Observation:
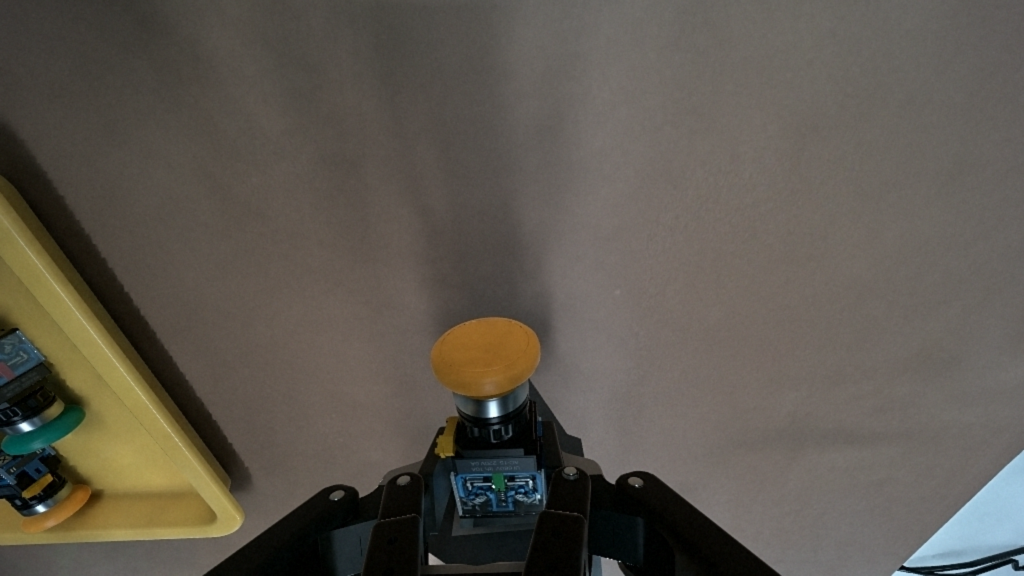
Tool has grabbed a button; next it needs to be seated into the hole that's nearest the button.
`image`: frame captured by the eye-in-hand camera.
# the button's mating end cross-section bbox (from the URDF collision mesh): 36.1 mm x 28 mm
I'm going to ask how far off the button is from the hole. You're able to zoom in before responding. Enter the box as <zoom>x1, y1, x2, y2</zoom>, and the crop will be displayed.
<zoom>390, 286, 680, 576</zoom>
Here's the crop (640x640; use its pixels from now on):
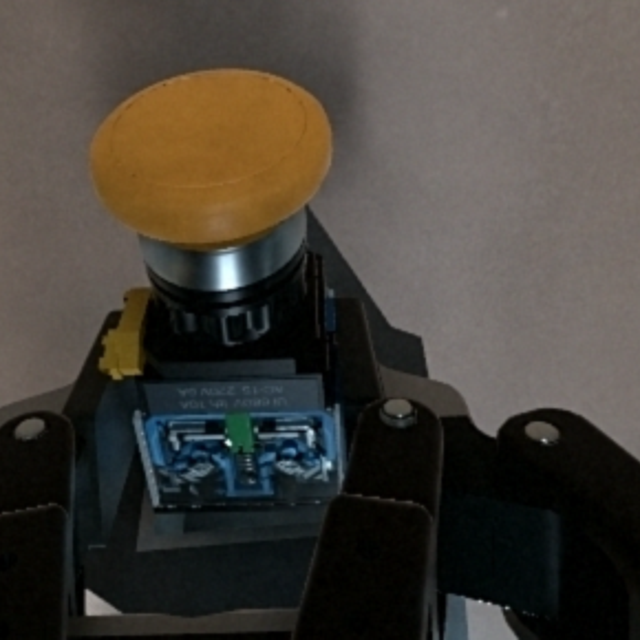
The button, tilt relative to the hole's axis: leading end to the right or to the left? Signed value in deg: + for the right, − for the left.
-6
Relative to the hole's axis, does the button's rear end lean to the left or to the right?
Right
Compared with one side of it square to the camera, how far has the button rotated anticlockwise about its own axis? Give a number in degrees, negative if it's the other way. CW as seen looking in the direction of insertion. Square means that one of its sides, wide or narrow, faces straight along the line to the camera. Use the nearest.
-10
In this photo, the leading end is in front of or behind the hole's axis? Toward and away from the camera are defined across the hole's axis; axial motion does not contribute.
In front
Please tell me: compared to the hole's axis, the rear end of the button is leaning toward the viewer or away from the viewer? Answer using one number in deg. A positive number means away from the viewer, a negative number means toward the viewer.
+3
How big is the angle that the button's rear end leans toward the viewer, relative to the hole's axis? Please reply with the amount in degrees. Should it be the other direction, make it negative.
-3
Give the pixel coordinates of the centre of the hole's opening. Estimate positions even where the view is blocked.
(259, 442)
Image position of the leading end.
(253, 442)
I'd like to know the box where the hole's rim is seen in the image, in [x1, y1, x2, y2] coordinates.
[153, 362, 364, 535]
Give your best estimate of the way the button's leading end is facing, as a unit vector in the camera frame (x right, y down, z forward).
[0.09, 0.90, 0.43]
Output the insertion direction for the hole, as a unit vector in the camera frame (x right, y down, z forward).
[0.16, 0.86, 0.49]
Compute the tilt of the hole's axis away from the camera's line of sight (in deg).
33
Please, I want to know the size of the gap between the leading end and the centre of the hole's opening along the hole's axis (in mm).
5.5
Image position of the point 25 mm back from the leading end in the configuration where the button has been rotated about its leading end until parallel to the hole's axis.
(230, 363)
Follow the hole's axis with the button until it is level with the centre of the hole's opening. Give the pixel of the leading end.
(258, 457)
